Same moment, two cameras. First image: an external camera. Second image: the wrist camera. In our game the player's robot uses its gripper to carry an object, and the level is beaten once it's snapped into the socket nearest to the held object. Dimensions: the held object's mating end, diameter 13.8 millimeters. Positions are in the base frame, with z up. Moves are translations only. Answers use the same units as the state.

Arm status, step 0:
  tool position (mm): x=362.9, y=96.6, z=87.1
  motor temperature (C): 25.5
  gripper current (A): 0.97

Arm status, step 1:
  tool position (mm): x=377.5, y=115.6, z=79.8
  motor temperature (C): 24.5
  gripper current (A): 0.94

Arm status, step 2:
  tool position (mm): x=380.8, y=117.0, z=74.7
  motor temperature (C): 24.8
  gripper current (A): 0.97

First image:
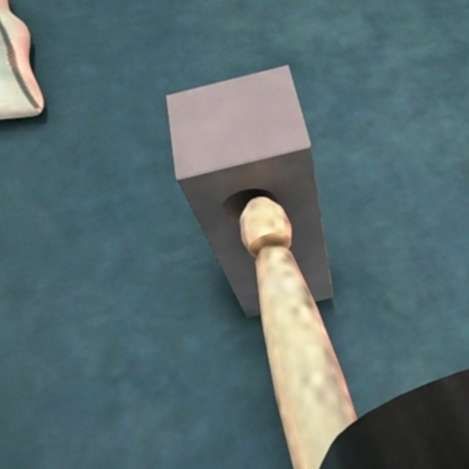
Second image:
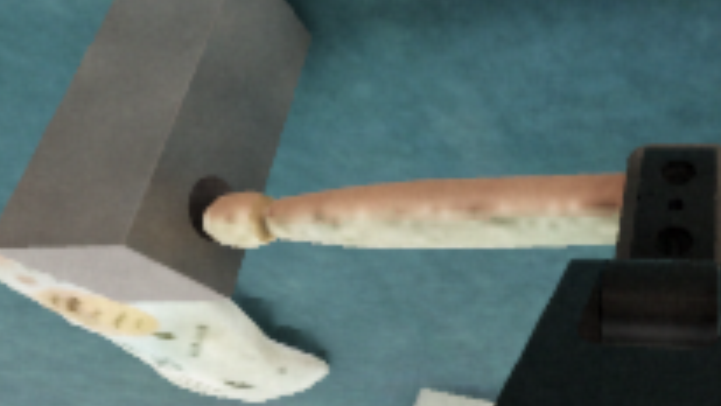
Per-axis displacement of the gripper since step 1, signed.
x=3.3, y=1.4, z=-5.1
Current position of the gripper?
x=380.8, y=117.0, z=74.7
